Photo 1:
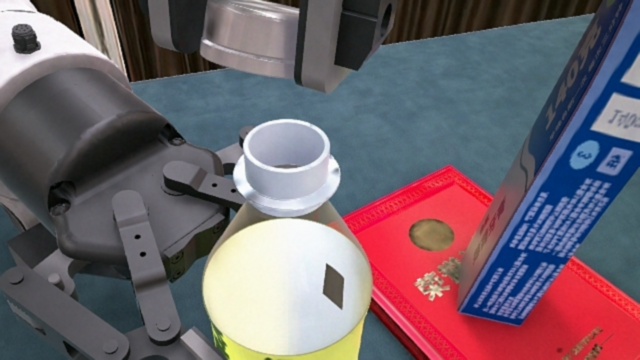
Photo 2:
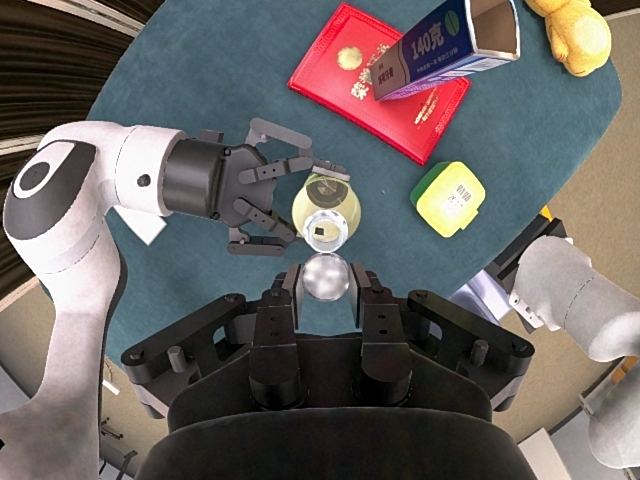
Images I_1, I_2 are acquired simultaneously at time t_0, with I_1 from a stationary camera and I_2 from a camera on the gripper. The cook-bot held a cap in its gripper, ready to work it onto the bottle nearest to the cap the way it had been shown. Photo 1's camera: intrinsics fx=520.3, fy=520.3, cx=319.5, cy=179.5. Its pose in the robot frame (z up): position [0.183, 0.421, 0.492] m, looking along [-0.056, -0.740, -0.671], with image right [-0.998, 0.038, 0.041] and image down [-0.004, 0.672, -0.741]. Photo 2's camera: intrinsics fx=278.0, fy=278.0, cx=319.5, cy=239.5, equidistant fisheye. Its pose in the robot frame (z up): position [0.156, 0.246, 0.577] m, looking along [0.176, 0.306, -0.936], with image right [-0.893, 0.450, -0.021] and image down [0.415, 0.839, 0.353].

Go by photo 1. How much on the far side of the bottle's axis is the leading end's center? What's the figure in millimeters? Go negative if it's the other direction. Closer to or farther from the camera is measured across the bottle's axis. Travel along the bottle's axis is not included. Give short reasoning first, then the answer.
Photo 1: leading end at x=262, y=62, bottle at x=286, y=143
Photo 2: leading end at x=325, y=275, bottle at x=325, y=236
Let g be the gap along the axis, d the offset away from photo 1's camera, and s the offset to the right in photo 1
s ≈ -5.8 mm
In photo 1 it looks 18.2 mm out along the axis: 0.79 g + 0.62 d + 0.02 s = 18.2
In photo 2 it looks 22.9 mm out along the axis: 0.34 g - 0.82 d - 0.45 s = 22.9
Solving: g = 32.1 mm, d = -11.4 mm
So: -11.4
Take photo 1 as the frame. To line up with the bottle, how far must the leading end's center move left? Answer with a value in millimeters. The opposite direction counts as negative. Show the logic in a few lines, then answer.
Leading end at x=262, y=62, bottle at x=286, y=143
Gap along the axis ≈ 32.2 mm
Pushed straight on, it lands at x=266, y=169
Its miss has a component of 20.9 px left
Scale that way ≈ 3.62 px/mm
Offset = 20.9 / 3.62 = 5.8 mm
So: -5.8
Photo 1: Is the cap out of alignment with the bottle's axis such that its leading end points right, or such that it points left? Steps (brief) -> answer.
Leading end at x=262, y=62
10 mm back along its center line: x=269, y=17
If it were straight, that would be at x=260, y=21
The difference has a component of 8.2 px right
At about 4.62 px/mm, that's 8.2 / 4.62 = 1.8 mm
Its rear end leans asin(1.8 / 10) = 10° that way, so its leading end points left
So: left
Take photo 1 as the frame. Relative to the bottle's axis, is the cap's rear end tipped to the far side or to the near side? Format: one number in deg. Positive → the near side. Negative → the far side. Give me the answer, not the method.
-19
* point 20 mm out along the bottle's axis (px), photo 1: x=286, y=82
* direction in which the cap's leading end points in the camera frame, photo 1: [-0.19, 0.91, 0.37]
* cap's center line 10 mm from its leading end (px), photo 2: x=325, y=277
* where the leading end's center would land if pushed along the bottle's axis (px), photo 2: x=326, y=253
